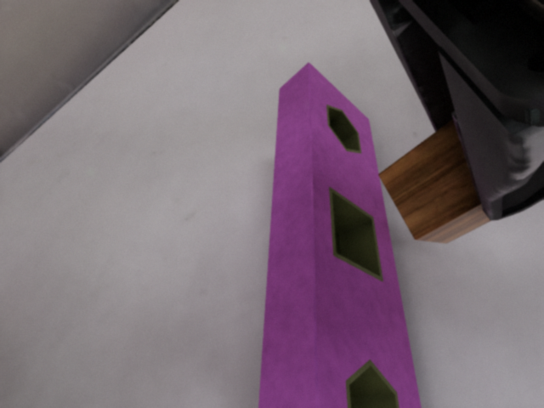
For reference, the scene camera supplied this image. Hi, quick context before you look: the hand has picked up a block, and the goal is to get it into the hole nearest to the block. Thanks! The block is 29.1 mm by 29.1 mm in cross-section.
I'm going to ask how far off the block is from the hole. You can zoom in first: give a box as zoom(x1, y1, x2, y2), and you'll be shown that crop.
zoom(280, 120, 500, 340)
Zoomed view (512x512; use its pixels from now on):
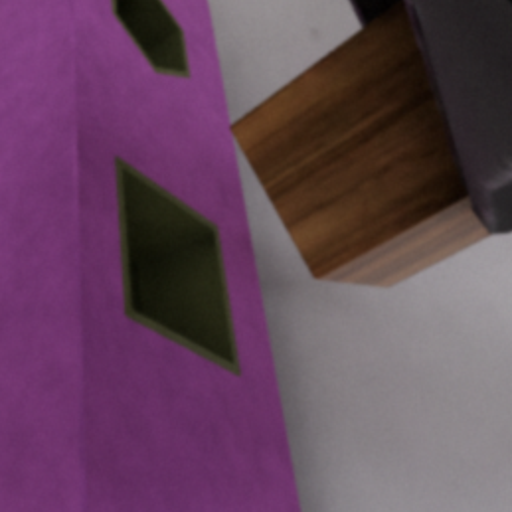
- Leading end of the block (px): x=308, y=209
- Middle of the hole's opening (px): x=177, y=265
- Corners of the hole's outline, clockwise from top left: x=121, y=167, x=213, y=230, x=233, y=364, x=131, y=309
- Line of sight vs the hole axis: 62 degrees
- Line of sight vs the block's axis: 73 degrees
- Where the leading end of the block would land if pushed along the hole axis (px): x=178, y=264

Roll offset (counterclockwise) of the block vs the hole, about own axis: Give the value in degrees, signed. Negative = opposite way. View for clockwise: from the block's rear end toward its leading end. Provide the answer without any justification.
19

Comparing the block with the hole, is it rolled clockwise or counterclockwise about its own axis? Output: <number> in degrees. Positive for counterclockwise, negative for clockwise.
19

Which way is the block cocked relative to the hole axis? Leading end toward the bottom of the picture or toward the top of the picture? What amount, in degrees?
9 degrees down

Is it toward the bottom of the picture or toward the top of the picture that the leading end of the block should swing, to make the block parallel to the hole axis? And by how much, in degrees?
9 degrees up

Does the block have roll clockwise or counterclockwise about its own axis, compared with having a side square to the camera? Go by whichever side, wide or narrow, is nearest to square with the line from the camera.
Clockwise
